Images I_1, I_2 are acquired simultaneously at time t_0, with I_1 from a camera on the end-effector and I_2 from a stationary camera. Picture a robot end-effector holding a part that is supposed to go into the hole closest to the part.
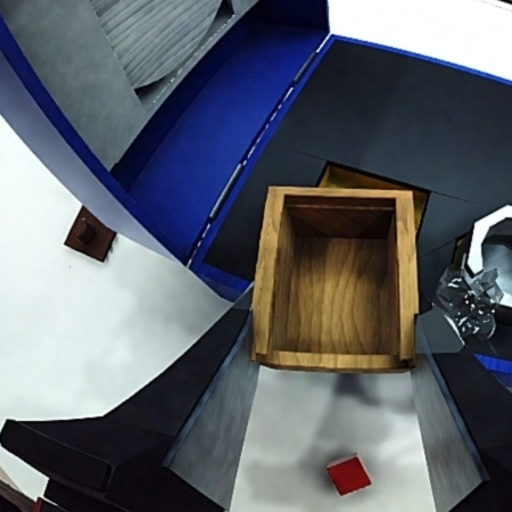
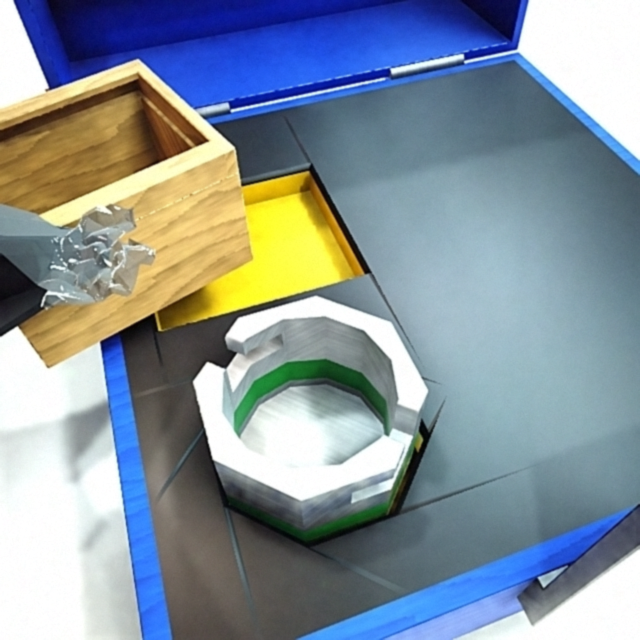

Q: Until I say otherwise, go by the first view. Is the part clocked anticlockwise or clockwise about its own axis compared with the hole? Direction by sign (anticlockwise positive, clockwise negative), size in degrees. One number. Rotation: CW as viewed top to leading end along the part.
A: 17

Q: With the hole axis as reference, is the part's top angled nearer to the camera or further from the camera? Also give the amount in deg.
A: 0 degrees

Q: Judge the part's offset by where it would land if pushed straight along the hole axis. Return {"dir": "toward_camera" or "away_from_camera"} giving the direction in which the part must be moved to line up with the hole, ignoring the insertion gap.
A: {"dir": "away_from_camera"}

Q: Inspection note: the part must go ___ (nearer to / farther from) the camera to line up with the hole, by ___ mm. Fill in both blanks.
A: Farther from, 32.2 mm
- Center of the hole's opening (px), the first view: [358, 229]
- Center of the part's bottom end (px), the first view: [339, 299]
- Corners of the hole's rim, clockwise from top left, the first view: [327, 160], [430, 190], [396, 311], [276, 271]
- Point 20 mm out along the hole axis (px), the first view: [359, 206]
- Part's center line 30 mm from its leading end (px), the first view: [336, 274]
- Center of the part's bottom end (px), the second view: [117, 256]
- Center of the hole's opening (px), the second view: [241, 237]
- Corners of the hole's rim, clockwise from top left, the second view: [126, 206], [310, 163], [370, 272], [154, 332]
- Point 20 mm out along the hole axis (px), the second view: [232, 180]
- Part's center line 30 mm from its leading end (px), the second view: [76, 159]
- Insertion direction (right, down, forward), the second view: [0.02, 0.61, 0.79]
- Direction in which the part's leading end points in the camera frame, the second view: [0.02, 0.61, 0.79]
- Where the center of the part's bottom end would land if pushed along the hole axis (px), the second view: [125, 276]
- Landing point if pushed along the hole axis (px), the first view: [339, 304]
